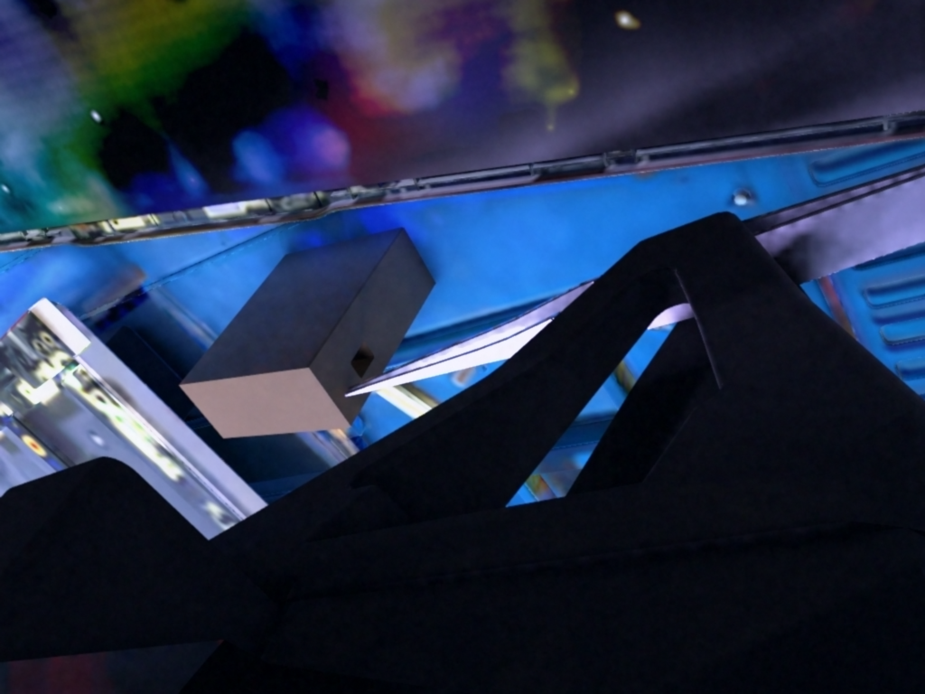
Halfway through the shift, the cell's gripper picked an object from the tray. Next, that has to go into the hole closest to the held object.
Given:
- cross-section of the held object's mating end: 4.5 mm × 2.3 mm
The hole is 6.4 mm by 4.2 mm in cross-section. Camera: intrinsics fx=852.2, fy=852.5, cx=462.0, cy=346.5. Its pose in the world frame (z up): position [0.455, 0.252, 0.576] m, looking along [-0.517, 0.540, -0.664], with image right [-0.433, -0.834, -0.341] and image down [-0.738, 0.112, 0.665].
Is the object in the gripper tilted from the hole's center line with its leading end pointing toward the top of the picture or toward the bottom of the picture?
Down
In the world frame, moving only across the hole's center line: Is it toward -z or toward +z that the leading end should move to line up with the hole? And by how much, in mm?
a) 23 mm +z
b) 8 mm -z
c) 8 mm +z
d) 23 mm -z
b
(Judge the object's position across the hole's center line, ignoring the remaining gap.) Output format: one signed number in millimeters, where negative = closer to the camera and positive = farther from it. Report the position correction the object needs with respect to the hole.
6
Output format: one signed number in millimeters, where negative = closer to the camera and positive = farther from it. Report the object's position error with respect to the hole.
-6
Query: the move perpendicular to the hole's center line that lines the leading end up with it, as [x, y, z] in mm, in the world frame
[0.7, 0.0, -8.0]
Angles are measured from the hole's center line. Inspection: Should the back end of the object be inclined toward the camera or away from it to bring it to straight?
The back end should be inclined 3° away from the camera.
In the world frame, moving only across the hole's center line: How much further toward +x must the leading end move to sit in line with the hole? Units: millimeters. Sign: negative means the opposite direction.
1
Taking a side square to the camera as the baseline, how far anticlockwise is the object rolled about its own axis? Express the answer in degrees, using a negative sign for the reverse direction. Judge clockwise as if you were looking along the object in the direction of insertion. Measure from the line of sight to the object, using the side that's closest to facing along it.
30
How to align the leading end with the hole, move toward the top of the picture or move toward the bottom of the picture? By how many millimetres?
Up, 6 mm
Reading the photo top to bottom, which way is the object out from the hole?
Toward the bottom
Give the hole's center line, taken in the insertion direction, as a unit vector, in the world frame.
[0.00, 1.00, 0.00]
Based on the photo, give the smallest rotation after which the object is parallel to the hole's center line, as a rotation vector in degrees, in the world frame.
[-3, 0, -9]
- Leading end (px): (348, 391)
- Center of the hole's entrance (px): (362, 359)
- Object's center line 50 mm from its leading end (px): (580, 315)
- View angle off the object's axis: 47°
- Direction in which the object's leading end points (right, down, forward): [-0.78, 0.26, 0.57]
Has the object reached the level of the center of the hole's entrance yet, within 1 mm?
Yes
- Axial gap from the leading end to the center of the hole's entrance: 0 mm
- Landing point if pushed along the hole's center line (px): (346, 391)
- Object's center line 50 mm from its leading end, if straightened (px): (597, 364)
